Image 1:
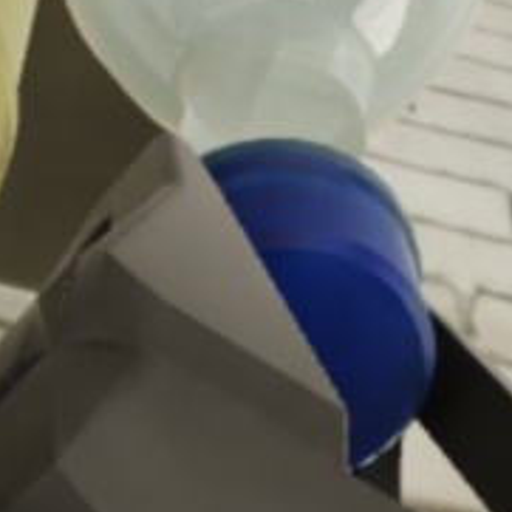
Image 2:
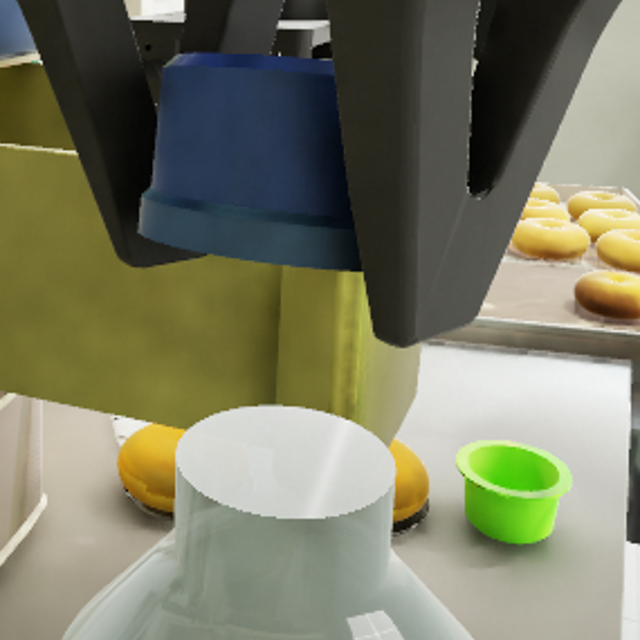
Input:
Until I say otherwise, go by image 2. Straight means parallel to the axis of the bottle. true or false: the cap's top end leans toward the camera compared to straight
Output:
false
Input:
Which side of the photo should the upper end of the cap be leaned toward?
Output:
The left.
